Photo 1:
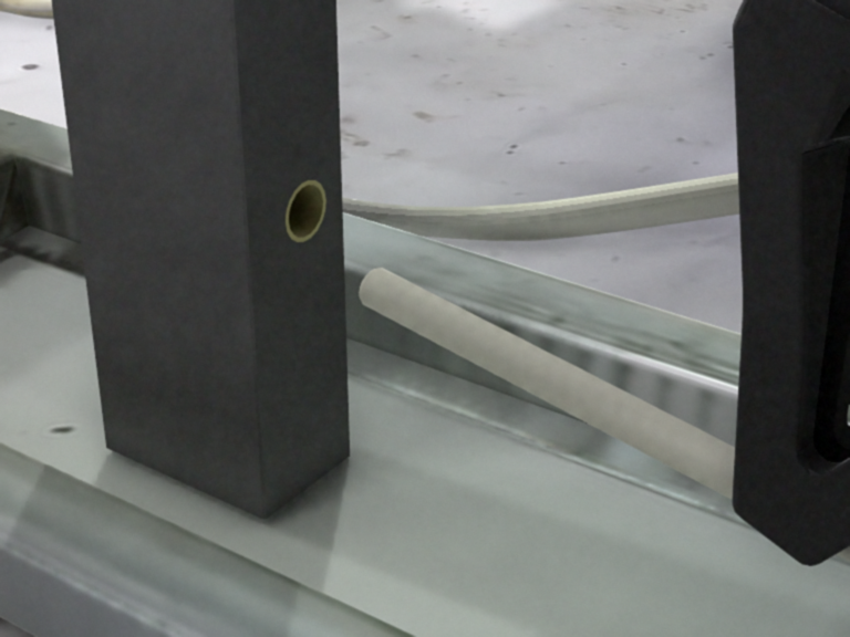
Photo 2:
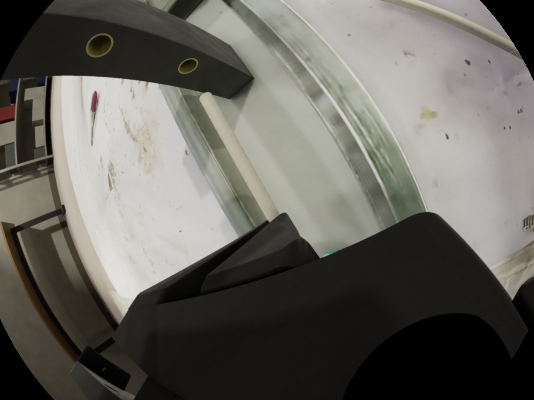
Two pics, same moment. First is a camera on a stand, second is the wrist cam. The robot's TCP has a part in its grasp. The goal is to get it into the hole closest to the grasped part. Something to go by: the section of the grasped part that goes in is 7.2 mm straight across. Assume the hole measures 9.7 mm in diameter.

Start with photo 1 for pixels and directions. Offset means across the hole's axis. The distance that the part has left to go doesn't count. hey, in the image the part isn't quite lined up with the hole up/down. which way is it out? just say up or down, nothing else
down
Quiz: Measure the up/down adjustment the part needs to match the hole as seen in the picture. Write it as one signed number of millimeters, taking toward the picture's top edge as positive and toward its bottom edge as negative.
+8.8 mm
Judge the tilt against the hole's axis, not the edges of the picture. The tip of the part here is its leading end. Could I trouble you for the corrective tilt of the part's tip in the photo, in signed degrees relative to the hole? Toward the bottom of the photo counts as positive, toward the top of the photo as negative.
+8°
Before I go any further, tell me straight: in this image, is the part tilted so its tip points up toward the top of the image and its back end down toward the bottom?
Yes
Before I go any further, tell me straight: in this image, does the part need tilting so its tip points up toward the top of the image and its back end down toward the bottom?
No
